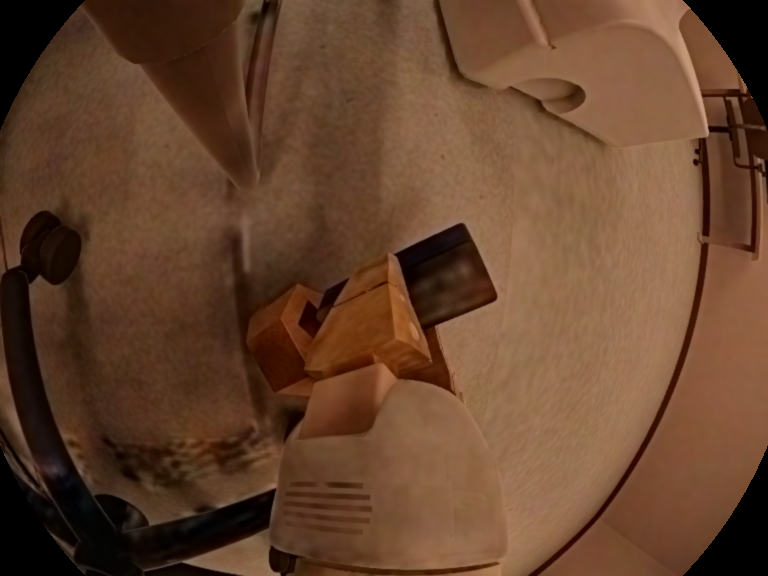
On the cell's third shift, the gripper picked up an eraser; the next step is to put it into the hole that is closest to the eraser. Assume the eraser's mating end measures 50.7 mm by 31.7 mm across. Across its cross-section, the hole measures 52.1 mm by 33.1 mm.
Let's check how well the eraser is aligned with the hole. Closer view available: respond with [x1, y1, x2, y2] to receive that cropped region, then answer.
[170, 90, 490, 410]
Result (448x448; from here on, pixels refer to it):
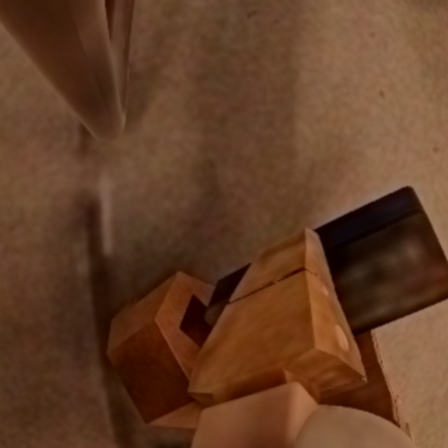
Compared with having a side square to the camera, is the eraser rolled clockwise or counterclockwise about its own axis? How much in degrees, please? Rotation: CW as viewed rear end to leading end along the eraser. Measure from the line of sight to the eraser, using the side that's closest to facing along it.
32° counterclockwise
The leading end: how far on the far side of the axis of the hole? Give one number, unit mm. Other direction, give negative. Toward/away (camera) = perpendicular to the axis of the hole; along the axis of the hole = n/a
-3.6
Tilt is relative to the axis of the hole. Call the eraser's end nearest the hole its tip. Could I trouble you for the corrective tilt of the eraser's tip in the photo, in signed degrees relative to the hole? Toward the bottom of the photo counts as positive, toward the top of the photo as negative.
+6°
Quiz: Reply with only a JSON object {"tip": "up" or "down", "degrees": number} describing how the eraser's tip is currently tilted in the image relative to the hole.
{"tip": "up", "degrees": 6}
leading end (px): (234, 328)
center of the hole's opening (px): (216, 338)
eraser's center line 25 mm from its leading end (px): (270, 313)
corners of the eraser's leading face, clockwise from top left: (215, 282), (261, 337), (254, 374), (201, 318)
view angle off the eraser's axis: 59°
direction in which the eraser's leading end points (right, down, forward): [-0.85, 0.40, 0.34]
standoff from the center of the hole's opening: 16.6 mm
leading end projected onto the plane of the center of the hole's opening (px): (214, 340)
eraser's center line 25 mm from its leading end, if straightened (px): (268, 308)
